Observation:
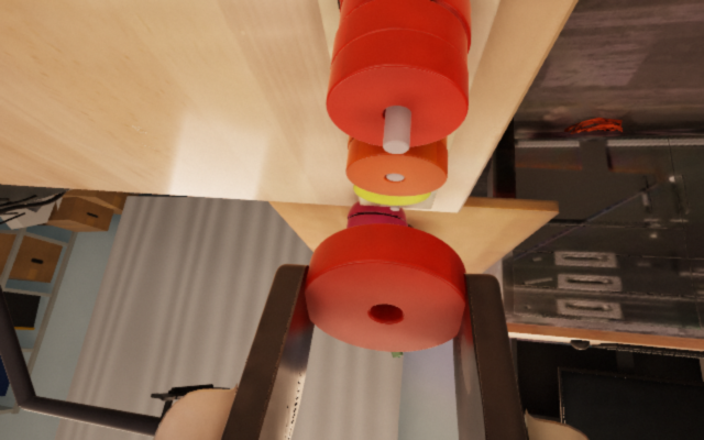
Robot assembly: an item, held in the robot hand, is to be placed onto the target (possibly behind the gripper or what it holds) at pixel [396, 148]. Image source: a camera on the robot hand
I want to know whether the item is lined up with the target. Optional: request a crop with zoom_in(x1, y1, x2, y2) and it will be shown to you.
zoom_in(220, 90, 530, 400)
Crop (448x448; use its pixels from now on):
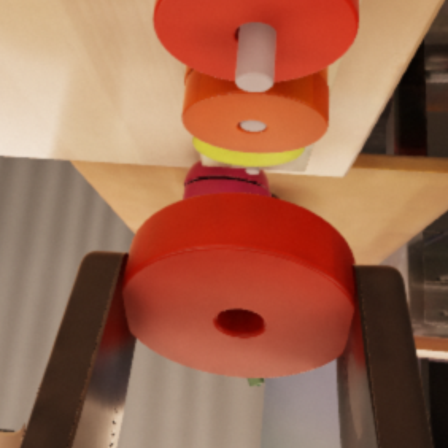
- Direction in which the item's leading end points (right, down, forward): [0.13, -0.70, 0.70]
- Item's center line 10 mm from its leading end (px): (235, 321)
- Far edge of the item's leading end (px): (235, 326)
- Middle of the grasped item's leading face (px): (239, 268)
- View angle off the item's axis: 54°
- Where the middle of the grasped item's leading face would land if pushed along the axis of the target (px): (252, 95)
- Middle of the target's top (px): (254, 84)
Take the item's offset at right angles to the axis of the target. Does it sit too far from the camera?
Yes.
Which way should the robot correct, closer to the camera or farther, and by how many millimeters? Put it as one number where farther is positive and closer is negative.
-4.0 mm
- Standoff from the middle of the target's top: 32.1 mm
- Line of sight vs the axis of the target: 61°
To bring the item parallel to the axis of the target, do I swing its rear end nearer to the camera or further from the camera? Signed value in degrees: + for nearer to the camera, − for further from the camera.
-27
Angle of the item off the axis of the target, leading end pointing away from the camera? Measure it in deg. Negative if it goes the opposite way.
27
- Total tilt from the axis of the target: 27°
